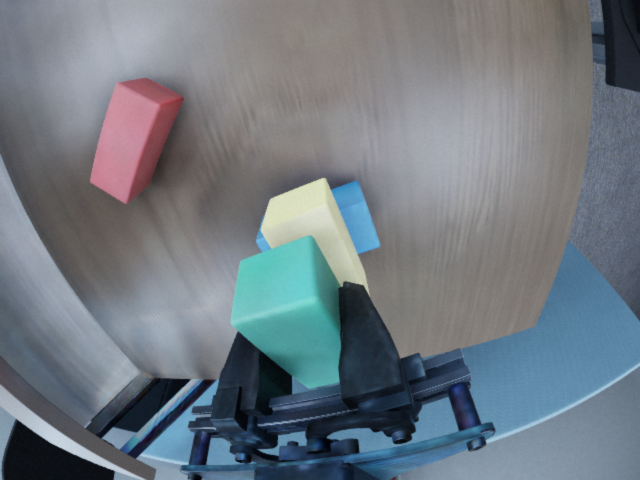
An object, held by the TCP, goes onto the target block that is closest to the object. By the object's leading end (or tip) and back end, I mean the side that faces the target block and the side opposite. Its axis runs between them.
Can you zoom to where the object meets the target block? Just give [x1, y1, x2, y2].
[130, 180, 420, 470]
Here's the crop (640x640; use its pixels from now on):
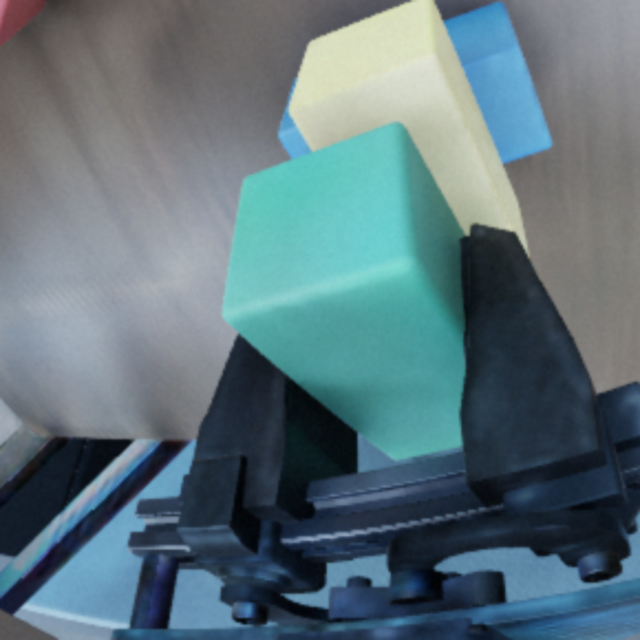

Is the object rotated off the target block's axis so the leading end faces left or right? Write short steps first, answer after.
Leading end at (392, 254)
20 mm back along its center line: (397, 341)
If it were straight, that would be at (390, 334)
The difference has a component of 7.4 px right
At about 5.82 px/mm, that's 7.4 / 5.82 = 1.3 mm
Its back end leans asin(1.3 / 20) = 4° that way, so its leading end points left
=> left

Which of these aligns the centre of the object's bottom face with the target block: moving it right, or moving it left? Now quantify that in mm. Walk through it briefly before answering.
Leading end at (392, 254), target block at (424, 209)
Gap along the axis ≈ 7.8 mm
Pushed straight on, it lands at (392, 227)
Its miss has a component of 31.4 px left
Scale that way ≈ 5.0 px/mm
Offset = 31.4 / 5.0 = 6.3 mm
=> right, 6.3 mm

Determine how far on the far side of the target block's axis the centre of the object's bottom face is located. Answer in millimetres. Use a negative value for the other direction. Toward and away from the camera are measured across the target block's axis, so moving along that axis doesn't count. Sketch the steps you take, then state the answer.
Leading end at (392, 254), target block at (424, 209)
Gap along the axis ≈ 7.8 mm
Pushed straight on, it lands at (392, 227)
Its miss has a component of 18.0 px away from the camera
Scale that way ≈ 3.77 px/mm
Offset = 18.0 / 3.77 = 4.8 mm
=> +4.8

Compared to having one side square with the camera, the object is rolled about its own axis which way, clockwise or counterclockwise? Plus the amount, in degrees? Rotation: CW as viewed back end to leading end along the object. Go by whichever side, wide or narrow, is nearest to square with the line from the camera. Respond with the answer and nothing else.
counterclockwise, 22°

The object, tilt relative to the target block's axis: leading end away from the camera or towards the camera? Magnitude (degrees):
towards, 6°

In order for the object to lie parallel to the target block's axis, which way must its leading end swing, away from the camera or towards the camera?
away
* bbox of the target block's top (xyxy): [282, 51, 537, 321]
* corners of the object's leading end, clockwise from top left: (239, 174), (401, 114), (509, 311), (386, 346)
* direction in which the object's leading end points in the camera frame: [-0.08, -0.64, 0.77]
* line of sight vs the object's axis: 50°
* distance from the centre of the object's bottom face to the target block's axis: 7.9 mm
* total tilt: 7°
